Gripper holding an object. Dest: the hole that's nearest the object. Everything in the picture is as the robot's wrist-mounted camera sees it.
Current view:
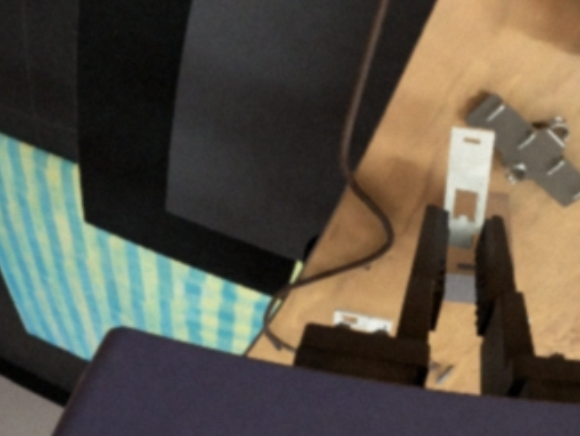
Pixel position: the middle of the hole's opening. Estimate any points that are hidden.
[475, 267]

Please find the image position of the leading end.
[460, 246]

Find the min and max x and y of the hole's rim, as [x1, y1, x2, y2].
[457, 262, 492, 272]

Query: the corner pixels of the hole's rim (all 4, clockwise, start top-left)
[457, 262], [492, 266], [492, 272], [457, 269]

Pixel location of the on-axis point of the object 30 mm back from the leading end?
[470, 158]

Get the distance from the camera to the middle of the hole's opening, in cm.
18.3 cm

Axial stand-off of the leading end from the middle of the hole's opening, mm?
19.8 mm

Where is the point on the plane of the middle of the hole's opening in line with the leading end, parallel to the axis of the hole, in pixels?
[453, 286]

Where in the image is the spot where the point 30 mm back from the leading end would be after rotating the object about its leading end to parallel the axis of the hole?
[472, 170]

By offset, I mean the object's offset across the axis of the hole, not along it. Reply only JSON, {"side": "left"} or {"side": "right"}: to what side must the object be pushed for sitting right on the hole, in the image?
{"side": "right"}

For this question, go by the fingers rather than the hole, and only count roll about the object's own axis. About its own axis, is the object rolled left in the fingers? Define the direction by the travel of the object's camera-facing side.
Yes

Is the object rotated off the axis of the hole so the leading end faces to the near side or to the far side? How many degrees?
Near side, 14°

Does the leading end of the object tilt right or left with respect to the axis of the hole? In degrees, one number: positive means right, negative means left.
3

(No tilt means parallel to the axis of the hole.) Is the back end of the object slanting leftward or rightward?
It slants leftward.

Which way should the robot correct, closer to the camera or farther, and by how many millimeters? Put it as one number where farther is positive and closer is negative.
+10.7 mm

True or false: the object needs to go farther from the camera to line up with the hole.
True

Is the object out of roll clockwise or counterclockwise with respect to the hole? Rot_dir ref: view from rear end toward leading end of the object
Clockwise

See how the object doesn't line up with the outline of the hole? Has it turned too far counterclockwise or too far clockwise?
clockwise
